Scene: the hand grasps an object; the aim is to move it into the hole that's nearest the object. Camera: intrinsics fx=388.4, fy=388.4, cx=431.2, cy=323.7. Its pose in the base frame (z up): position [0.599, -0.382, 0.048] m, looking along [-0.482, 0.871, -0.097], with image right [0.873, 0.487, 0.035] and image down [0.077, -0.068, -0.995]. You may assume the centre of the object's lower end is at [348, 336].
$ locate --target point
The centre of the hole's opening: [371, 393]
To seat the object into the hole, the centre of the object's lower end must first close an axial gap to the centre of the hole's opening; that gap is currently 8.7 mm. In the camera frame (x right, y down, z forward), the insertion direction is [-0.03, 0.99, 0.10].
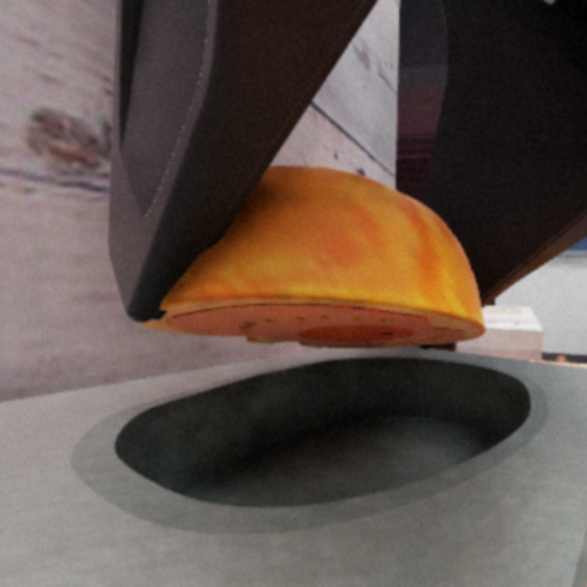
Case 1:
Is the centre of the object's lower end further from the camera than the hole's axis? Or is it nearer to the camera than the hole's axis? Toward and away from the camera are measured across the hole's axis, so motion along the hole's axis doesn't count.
Further
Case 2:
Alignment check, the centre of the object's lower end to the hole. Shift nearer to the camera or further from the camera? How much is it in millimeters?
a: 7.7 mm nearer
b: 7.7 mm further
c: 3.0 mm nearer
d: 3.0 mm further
a
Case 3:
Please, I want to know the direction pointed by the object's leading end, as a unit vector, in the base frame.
[0.18, -0.18, -0.97]
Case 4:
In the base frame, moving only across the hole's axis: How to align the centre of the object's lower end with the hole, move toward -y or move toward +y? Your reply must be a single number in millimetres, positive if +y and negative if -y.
-3.3
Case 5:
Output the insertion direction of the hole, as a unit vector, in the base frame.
[0.00, 0.00, -1.00]
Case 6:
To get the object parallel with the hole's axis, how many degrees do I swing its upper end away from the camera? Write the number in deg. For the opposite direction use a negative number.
-14
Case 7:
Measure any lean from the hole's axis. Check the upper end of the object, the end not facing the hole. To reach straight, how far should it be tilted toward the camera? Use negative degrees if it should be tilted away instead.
14°
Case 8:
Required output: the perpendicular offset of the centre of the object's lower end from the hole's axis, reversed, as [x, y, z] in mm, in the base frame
[8.0, -3.3, 0.0]
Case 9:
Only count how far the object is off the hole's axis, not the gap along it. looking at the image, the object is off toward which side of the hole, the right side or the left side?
the left side
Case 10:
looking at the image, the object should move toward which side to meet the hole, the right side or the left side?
the right side
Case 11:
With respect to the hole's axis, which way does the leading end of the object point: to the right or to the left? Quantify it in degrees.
1° right
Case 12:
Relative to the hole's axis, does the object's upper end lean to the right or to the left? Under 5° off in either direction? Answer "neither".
neither
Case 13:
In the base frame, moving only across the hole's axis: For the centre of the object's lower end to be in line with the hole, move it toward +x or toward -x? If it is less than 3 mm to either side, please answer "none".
+x
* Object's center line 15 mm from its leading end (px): [348, 257]
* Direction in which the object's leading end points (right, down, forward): [0.03, 0.99, -0.14]
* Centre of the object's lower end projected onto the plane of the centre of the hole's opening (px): [347, 382]
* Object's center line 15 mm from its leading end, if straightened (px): [349, 253]
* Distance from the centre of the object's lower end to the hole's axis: 8.7 mm
